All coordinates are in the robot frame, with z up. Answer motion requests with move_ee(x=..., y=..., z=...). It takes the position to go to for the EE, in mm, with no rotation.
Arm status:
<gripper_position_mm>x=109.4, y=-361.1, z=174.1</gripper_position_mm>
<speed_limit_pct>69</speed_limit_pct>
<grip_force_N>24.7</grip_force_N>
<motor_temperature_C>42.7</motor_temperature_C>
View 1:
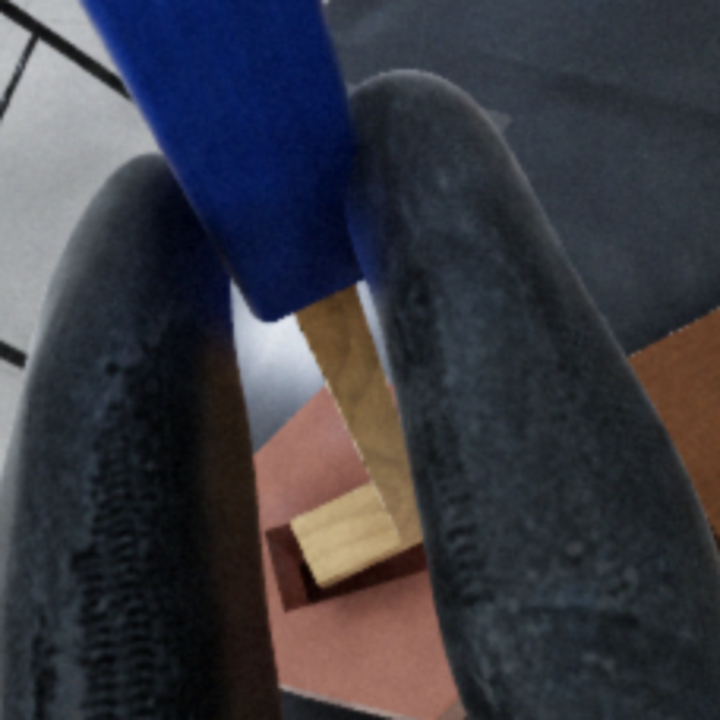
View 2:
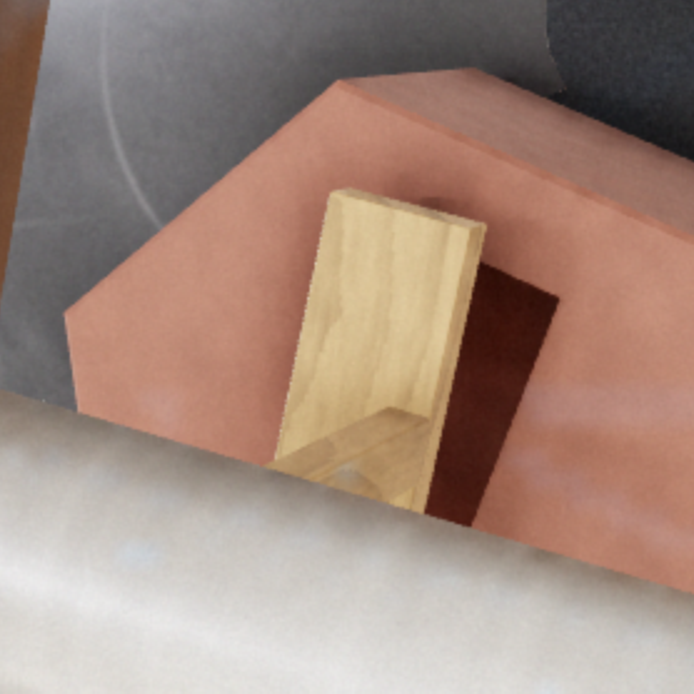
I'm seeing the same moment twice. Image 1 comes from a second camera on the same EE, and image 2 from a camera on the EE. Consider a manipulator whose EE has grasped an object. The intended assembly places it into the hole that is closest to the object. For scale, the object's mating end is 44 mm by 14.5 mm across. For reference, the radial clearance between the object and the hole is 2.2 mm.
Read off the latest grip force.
24.7 N
